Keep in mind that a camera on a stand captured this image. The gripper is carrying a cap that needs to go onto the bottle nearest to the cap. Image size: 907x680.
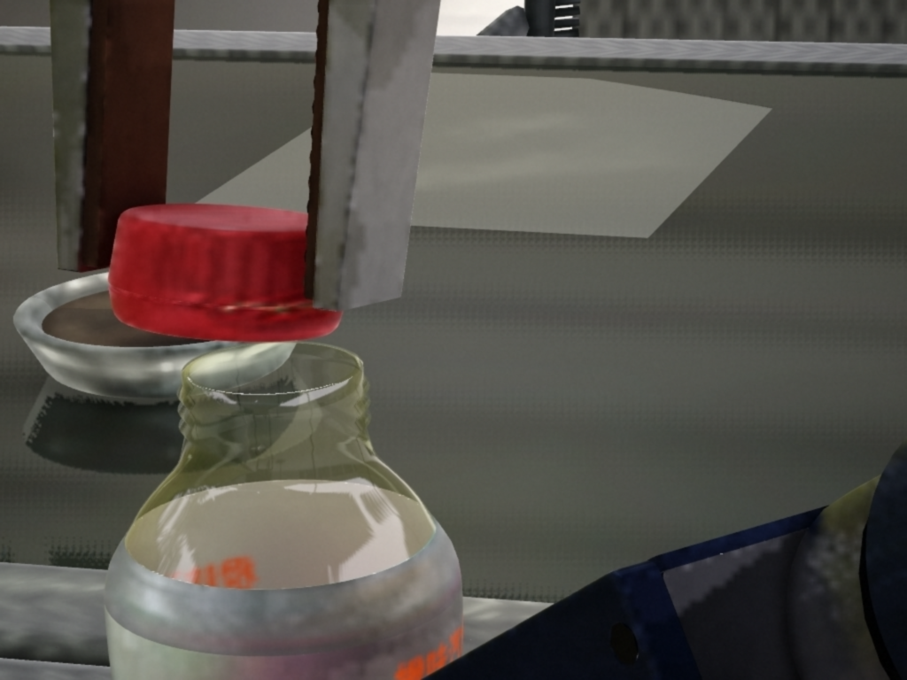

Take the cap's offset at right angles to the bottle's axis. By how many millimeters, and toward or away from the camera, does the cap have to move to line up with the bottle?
8.5 mm toward the camera.
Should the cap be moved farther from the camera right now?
No
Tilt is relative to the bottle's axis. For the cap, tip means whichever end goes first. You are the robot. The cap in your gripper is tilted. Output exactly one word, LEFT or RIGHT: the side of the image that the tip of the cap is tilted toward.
LEFT
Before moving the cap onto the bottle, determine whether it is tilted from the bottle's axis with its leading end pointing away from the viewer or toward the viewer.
toward
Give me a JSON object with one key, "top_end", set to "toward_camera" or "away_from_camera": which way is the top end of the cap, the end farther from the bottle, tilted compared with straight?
{"top_end": "away_from_camera"}
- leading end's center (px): (225, 324)
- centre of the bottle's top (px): (272, 367)
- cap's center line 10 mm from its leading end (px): (229, 264)
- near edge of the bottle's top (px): (274, 395)
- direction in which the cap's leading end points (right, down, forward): [-0.07, 0.99, 0.16]
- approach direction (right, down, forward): [0.03, 0.96, 0.29]
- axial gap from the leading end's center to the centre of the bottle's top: 5.2 mm
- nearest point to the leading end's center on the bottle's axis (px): (270, 336)
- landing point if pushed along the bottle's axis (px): (227, 354)
